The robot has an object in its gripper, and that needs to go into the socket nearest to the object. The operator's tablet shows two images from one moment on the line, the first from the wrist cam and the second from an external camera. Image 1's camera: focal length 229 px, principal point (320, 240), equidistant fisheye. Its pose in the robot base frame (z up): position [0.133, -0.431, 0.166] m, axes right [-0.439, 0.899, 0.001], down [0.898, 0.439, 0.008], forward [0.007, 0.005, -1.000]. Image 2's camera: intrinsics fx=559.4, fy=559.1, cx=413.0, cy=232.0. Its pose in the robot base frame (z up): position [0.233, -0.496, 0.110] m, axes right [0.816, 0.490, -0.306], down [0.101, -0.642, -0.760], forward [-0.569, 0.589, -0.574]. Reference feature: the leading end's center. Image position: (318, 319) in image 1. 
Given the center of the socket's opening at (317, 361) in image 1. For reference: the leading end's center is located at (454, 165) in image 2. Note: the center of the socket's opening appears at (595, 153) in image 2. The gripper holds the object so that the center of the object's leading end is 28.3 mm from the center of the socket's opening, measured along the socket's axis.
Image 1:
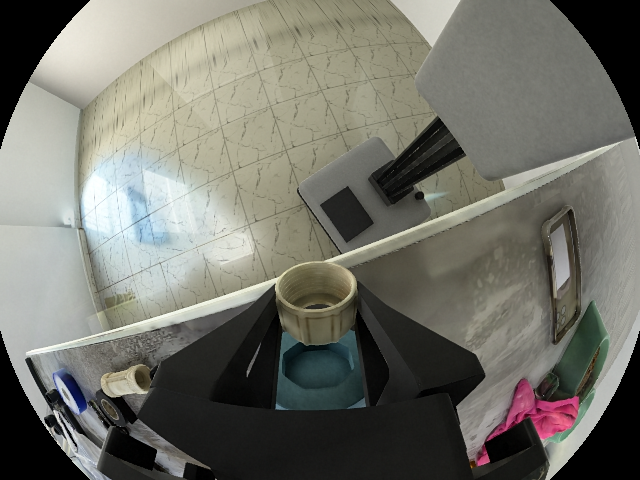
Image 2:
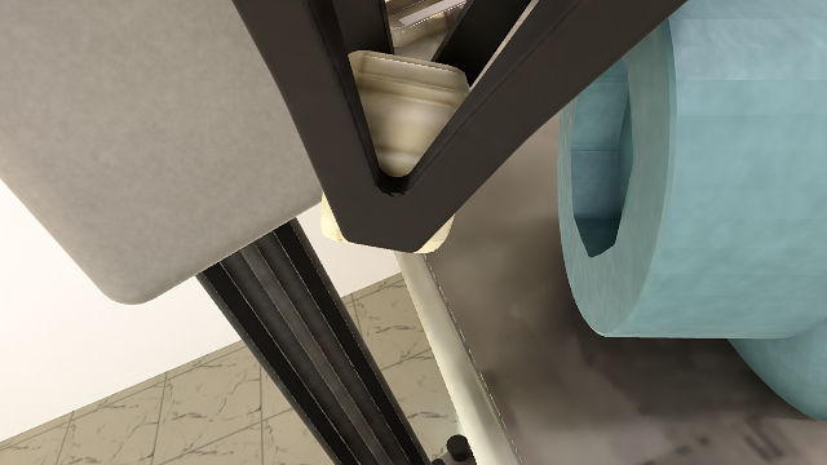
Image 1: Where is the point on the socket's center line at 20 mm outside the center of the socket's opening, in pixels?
(315, 336)

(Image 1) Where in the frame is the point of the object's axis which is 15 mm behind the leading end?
(316, 298)

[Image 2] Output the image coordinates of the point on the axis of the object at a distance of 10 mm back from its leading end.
(407, 158)

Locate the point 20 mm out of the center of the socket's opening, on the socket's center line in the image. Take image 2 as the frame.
(495, 153)

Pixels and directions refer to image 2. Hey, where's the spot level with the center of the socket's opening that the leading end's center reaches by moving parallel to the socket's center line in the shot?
(589, 165)

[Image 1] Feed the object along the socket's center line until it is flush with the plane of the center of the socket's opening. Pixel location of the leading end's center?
(320, 356)

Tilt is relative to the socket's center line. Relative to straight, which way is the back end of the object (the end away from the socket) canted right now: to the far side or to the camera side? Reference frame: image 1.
Camera side

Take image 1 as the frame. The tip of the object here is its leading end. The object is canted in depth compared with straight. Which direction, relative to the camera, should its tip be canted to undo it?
Toward the camera

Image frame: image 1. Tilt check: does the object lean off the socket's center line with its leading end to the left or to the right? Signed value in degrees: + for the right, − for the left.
1

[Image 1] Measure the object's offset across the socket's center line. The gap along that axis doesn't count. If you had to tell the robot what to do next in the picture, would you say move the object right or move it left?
I'd say move it left.

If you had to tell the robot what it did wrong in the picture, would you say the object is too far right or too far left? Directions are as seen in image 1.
I'd say it's too far right.

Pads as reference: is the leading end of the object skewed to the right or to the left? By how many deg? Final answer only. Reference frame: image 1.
1° right

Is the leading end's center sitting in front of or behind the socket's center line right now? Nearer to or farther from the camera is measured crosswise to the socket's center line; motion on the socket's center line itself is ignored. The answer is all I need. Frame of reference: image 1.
Behind

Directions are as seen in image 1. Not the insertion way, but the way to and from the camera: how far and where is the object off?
4 mm too far from the camera

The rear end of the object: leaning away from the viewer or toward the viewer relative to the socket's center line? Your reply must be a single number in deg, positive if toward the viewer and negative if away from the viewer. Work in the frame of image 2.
6

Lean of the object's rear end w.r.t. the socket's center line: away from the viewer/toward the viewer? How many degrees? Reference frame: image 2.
6° toward
